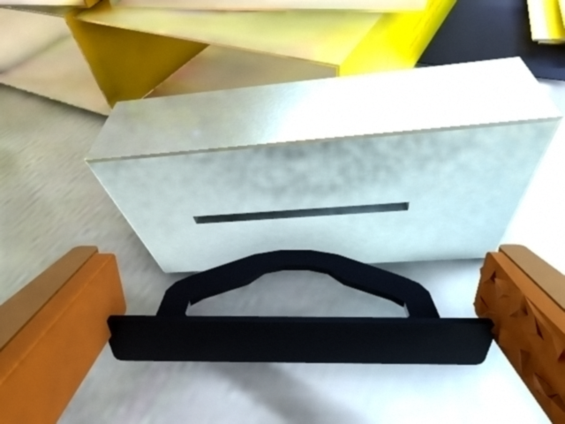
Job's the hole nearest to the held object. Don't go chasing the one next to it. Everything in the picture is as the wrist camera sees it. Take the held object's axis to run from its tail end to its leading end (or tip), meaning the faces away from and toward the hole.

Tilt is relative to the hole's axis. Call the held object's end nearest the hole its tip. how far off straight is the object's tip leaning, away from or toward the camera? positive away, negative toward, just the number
+19°
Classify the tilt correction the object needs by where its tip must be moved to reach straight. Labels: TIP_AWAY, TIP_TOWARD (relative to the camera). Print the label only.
TIP_TOWARD
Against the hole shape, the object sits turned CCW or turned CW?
CW
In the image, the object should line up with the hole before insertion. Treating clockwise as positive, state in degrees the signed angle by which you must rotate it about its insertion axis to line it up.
-7°
